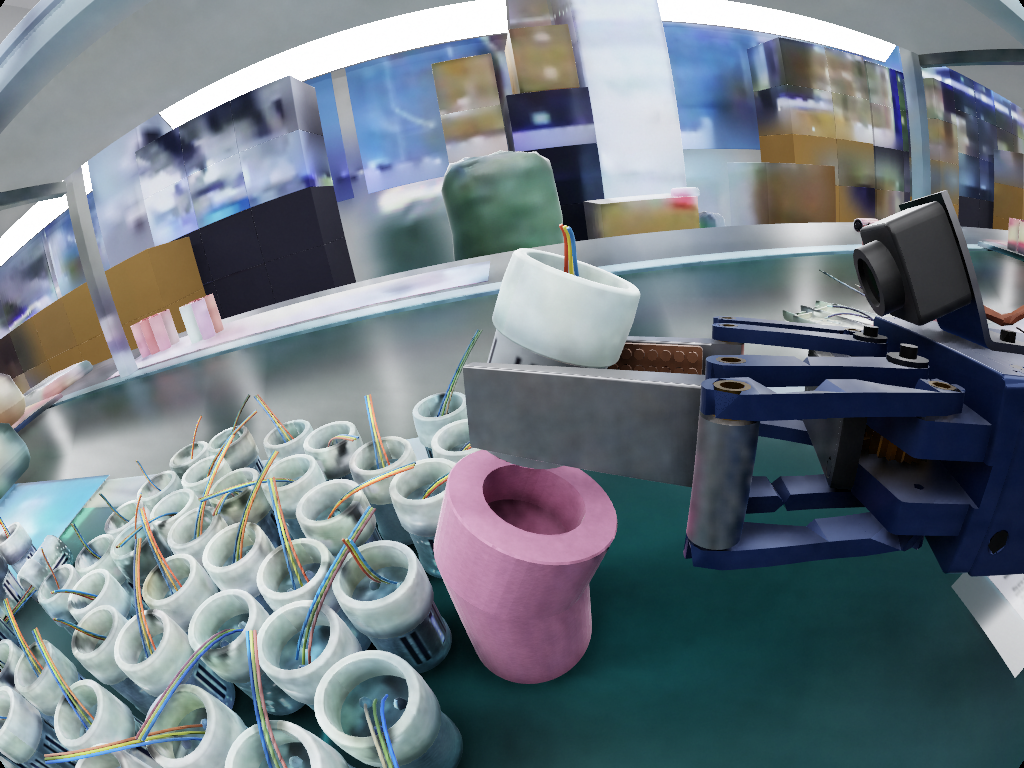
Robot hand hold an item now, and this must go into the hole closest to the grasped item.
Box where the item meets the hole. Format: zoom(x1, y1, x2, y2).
zoom(300, 150, 770, 620)
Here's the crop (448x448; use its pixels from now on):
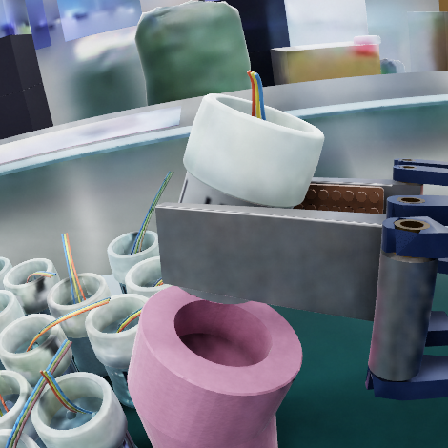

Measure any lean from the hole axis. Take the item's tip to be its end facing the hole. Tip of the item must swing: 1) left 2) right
2
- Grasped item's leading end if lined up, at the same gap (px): [241, 283]
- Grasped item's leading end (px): [211, 271]
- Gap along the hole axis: 19.7 mm
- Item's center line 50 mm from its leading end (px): [262, 120]

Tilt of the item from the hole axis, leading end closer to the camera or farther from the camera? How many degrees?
Farther, 1 deg

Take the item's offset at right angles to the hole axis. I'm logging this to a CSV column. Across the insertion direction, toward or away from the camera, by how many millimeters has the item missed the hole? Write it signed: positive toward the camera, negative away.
-1.1

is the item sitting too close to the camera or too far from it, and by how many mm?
too far from the camera, 1.1 mm
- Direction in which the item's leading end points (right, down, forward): [-0.27, 0.87, 0.42]
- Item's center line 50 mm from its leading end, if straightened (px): [258, 118]
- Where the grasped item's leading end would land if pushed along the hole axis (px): [196, 319]
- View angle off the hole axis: 53 deg
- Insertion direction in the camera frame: [-0.25, 0.88, 0.40]
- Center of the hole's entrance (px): [224, 330]
